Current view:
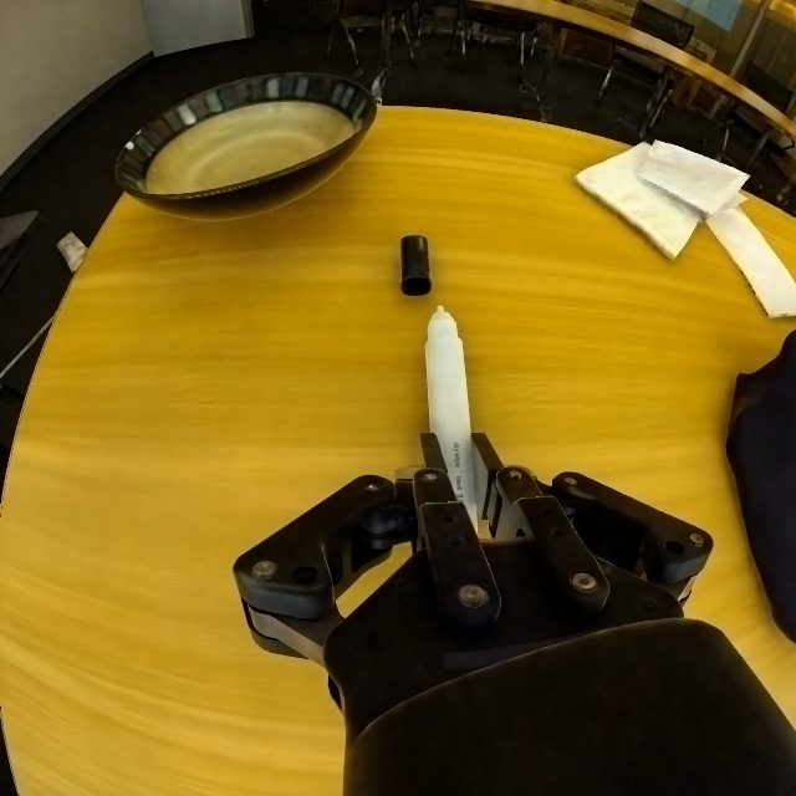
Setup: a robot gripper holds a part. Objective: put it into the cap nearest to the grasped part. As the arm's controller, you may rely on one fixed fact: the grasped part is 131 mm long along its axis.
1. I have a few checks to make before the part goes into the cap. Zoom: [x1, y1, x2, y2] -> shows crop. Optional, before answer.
[340, 230, 490, 380]
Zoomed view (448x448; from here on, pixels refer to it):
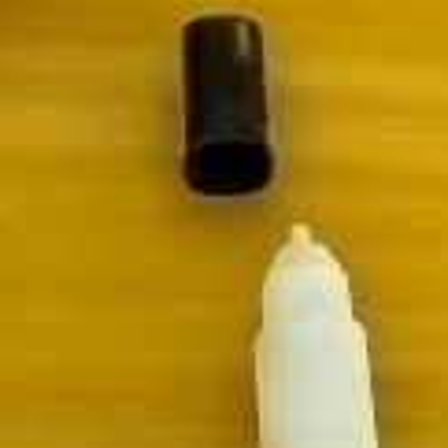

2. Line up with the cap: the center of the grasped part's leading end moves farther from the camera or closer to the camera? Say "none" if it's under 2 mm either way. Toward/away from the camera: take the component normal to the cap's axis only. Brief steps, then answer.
Leading end at (298,227), cap at (227,167)
Gap along the axis ≈ 22.2 mm
Pushed straight in, it lands at (290,134)
Its miss has a component of 29.4 px closer to the camera
Scale that way ≈ 3.4 px/mm
Offset = 29.4 / 3.4 = 8.6 mm
Answer: Farther

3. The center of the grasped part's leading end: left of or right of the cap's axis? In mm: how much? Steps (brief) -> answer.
Leading end at (298,227), cap at (227,167)
Gap along the axis ≈ 22.2 mm
Pushed straight in, it lands at (290,134)
Its miss has a component of 64.6 px right
Scale that way ≈ 5.24 px/mm
Offset = 64.6 / 5.24 = 12.3 mm
Answer: Right, 12.3 mm

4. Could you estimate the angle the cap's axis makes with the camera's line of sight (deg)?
50 degrees

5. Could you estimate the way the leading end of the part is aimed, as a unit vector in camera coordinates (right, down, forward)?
[-0.02, -0.90, 0.43]

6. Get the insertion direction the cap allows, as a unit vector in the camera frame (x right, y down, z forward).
[-0.01, -0.91, 0.41]

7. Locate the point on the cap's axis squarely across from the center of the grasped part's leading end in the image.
(232,259)

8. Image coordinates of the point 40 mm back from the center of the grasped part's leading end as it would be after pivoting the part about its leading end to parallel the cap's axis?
(313,425)

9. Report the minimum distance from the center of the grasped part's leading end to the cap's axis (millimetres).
15.1 mm
